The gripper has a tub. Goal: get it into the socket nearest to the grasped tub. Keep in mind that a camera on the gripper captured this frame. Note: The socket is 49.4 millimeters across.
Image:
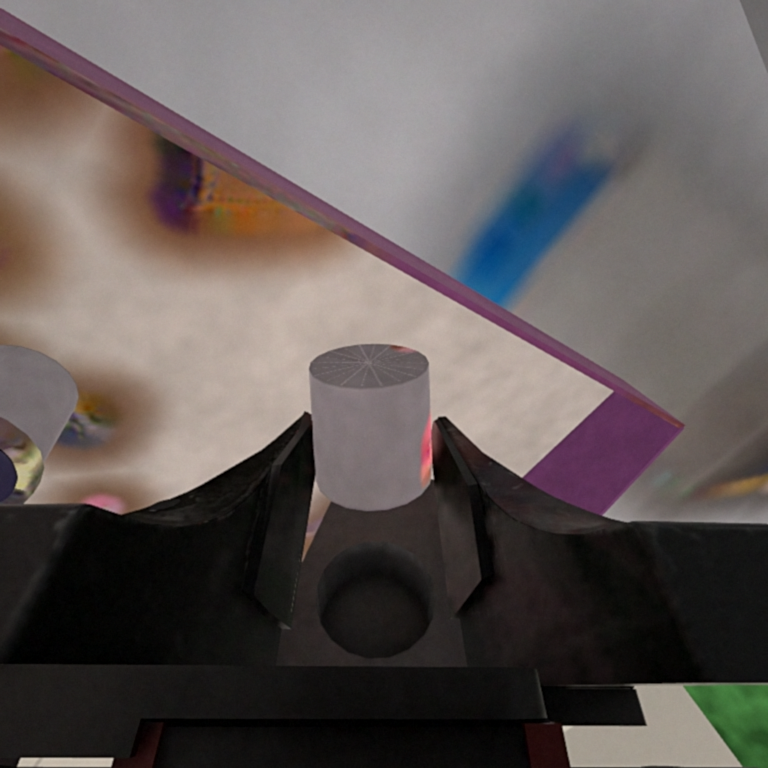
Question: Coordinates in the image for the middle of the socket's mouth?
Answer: [376, 592]
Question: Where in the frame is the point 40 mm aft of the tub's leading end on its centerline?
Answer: [369, 373]
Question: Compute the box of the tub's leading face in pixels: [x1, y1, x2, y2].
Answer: [315, 439, 431, 510]
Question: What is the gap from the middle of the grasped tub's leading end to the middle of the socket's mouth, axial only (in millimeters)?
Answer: 54.2 mm
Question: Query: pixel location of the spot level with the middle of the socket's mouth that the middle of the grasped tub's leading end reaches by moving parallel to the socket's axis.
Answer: [372, 558]
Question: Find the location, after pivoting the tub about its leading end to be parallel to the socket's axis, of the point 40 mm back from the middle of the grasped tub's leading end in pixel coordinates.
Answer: [375, 381]
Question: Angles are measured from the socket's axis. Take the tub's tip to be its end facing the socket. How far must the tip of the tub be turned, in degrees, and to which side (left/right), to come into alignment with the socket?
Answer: 3 degrees, left
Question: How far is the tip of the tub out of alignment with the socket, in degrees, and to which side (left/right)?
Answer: 3 degrees, right
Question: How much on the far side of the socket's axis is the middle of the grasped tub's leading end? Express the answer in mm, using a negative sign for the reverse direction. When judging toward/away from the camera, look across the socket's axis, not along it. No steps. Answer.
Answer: 16.0
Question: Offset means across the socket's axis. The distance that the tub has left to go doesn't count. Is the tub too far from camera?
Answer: Yes
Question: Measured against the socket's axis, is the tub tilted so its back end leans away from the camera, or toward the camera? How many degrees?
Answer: Away, 8°
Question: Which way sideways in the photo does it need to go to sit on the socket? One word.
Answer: right
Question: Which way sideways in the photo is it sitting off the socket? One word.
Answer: left
